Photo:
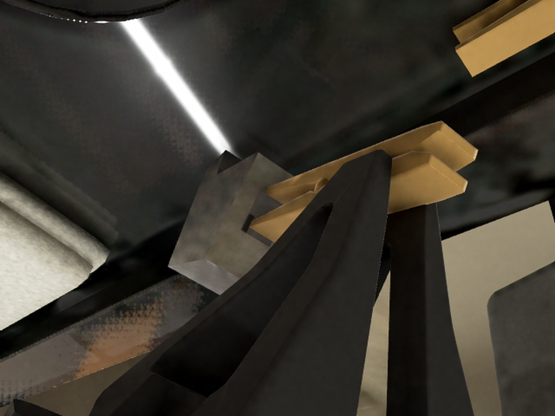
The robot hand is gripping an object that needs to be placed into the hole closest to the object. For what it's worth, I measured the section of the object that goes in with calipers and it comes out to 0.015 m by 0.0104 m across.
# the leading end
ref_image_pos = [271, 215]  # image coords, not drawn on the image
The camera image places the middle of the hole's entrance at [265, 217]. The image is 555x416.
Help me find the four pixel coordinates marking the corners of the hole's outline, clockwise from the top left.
[261, 187], [288, 205], [269, 247], [240, 229]
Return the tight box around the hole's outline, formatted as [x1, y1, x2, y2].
[240, 187, 288, 247]
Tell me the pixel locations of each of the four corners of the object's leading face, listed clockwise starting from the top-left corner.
[268, 187], [293, 203], [275, 243], [249, 227]
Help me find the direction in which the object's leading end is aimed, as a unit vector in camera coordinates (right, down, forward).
[-0.45, 0.15, 0.88]
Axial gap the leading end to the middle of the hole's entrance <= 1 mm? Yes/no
yes
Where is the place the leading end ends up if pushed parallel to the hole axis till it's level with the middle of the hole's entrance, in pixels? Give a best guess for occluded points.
[271, 215]
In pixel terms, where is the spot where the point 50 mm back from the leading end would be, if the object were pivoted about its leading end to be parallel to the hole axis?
[365, 185]
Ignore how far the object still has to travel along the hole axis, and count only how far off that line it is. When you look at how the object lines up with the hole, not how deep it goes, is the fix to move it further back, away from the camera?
No
